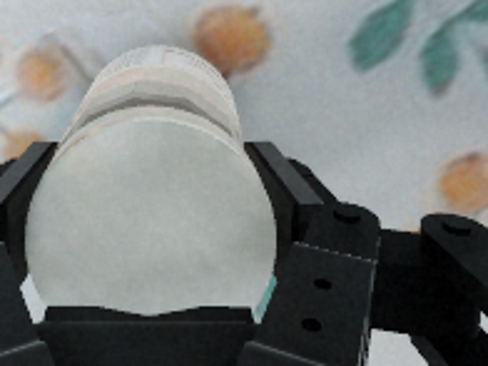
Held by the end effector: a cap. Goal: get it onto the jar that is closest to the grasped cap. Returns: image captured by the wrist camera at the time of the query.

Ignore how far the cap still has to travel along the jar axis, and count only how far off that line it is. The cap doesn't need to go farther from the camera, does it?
No, it doesn't.

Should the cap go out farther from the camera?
No

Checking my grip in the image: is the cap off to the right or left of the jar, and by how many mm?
Right, 1.7 mm

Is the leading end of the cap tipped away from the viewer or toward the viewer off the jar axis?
away

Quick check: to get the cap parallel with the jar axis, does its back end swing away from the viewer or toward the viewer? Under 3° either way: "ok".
away
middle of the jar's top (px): [148, 187]
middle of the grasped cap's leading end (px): [151, 219]
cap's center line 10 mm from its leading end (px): [150, 238]
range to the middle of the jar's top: 14.0 cm
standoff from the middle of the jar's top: 4.2 mm
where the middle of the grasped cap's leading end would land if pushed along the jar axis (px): [152, 210]
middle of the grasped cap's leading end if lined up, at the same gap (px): [147, 196]
